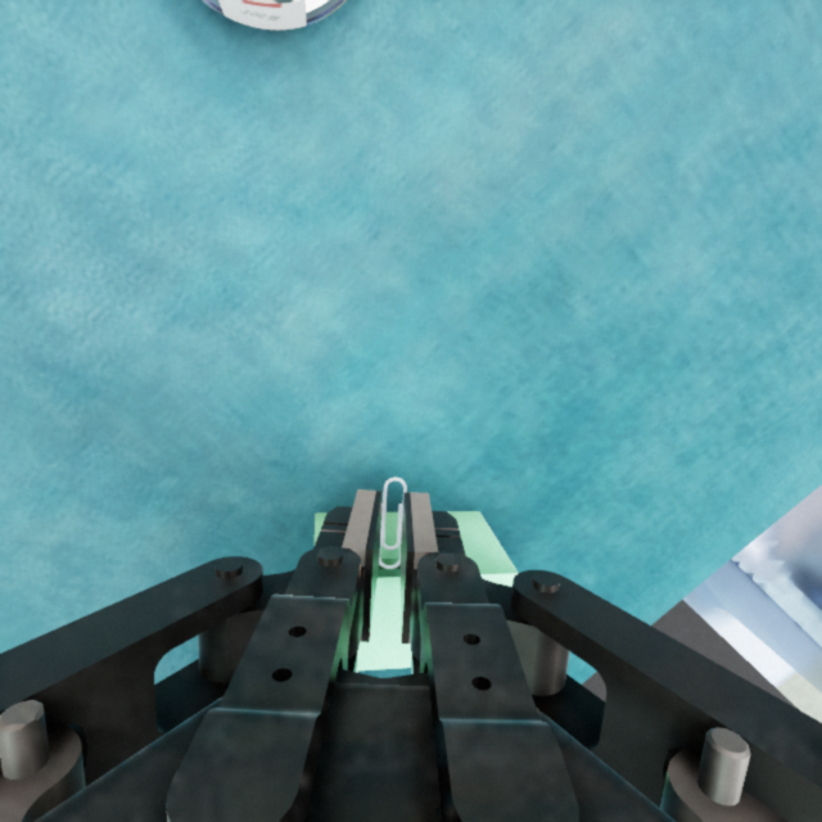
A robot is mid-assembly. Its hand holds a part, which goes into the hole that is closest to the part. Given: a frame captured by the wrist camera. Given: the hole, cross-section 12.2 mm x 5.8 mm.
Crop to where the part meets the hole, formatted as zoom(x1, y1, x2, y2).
zoom(280, 440, 440, 600)
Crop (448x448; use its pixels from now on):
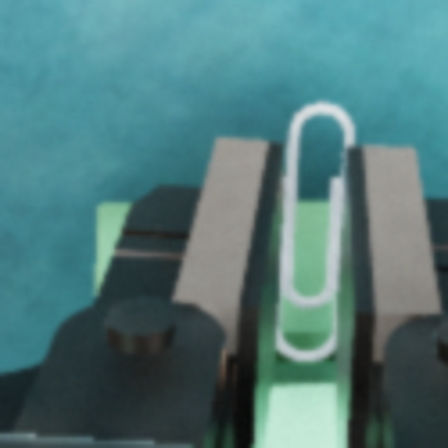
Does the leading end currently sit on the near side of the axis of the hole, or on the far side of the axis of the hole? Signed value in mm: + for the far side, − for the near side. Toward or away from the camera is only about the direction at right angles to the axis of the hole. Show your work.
Leading end at [305, 360], hole at [309, 346]
Gap along the axis ≈ 0.6 mm
Pushed straight in, it lands at [304, 366]
Its miss has a component of 19.4 px to the near side
Scale that way ≈ 5.2 px/mm
Offset = 19.4 / 5.2 = 3.7 mm
=> -3.7
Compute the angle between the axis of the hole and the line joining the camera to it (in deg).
60
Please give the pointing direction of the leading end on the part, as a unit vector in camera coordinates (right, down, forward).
[-0.06, 0.96, 0.27]
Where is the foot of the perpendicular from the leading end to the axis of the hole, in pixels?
[309, 341]
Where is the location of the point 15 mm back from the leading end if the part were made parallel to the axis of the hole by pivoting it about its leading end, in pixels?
[313, 225]
